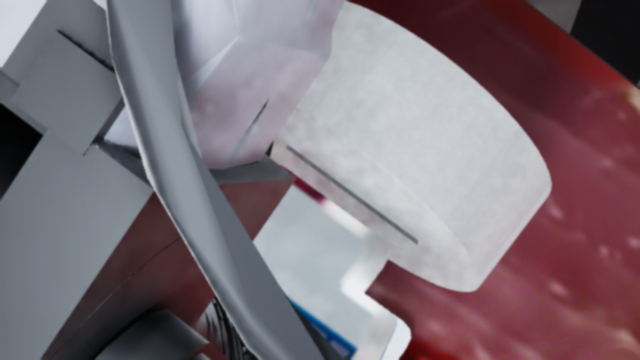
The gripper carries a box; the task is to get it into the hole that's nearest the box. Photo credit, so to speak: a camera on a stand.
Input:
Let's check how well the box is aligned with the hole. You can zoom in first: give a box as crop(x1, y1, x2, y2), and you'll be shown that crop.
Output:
crop(220, 100, 450, 330)
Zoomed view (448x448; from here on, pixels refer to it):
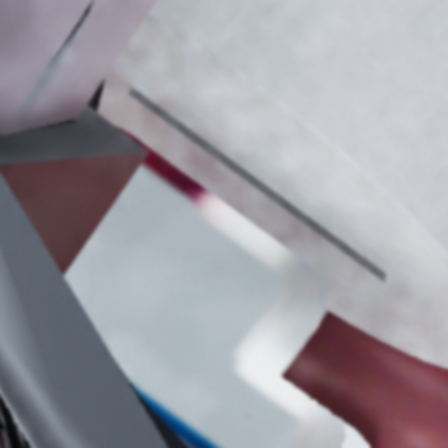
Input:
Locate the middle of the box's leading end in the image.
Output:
(219, 199)
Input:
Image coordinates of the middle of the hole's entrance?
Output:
(255, 182)
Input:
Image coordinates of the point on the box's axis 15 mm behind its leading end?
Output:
(155, 283)
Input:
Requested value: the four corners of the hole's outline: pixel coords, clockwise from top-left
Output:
(127, 83), (386, 273), (384, 282), (128, 94)
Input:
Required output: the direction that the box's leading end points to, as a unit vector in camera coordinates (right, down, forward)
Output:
[0.60, -0.79, 0.12]
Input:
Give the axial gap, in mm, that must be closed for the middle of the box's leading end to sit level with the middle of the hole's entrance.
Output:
5.3 mm
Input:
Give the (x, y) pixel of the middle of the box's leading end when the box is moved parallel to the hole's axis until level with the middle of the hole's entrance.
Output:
(241, 170)
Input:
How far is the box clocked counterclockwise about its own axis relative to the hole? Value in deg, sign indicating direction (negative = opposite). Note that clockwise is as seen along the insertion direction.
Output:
2
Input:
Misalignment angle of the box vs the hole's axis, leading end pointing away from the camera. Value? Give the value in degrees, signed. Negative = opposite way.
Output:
-6
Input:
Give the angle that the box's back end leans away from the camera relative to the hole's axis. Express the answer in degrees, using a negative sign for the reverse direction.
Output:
6
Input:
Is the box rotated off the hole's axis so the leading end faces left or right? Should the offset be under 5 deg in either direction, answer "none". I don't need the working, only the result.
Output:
none
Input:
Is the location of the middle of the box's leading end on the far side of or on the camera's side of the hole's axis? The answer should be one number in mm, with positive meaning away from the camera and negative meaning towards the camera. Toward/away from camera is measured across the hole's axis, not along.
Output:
-0.6
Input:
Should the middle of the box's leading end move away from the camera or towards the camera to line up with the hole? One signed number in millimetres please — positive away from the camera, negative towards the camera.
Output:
0.6
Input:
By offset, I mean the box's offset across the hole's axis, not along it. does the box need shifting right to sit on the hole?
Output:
yes
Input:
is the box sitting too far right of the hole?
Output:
no
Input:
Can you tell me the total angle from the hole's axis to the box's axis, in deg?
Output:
6
